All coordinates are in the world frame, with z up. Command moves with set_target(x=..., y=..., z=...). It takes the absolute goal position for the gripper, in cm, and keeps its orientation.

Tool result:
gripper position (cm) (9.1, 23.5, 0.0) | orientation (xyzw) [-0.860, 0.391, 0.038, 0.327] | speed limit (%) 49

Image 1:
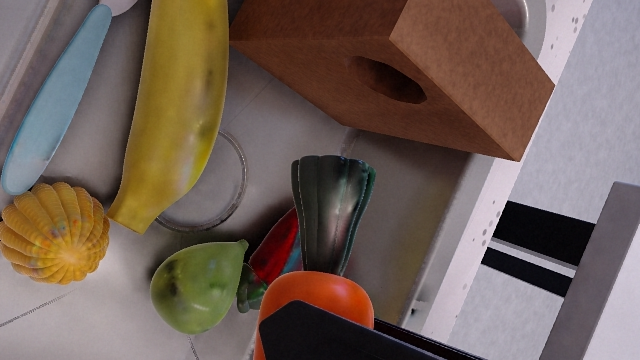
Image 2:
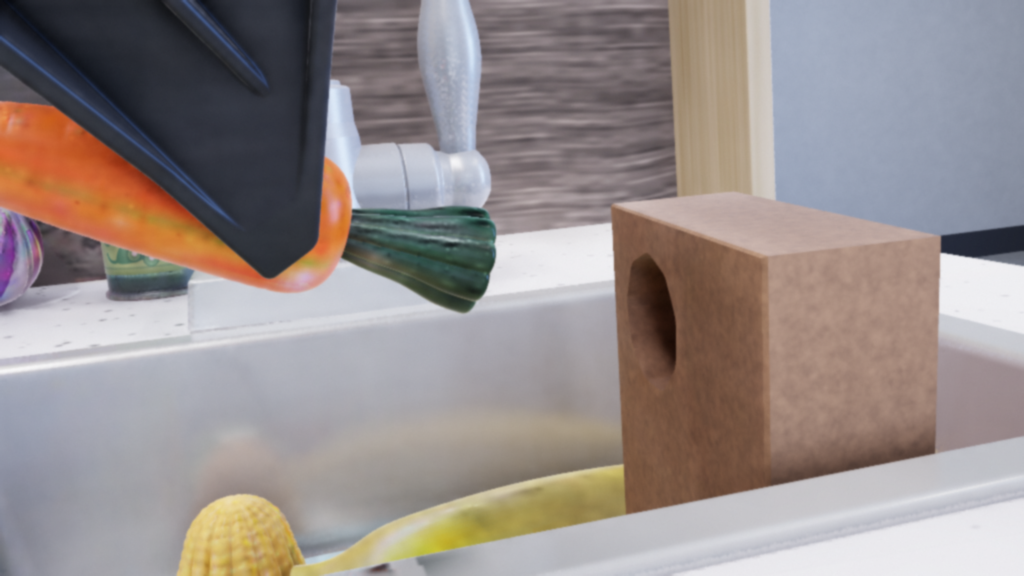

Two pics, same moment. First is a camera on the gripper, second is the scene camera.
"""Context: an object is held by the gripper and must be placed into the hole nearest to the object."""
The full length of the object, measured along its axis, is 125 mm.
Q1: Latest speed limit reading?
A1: 49%
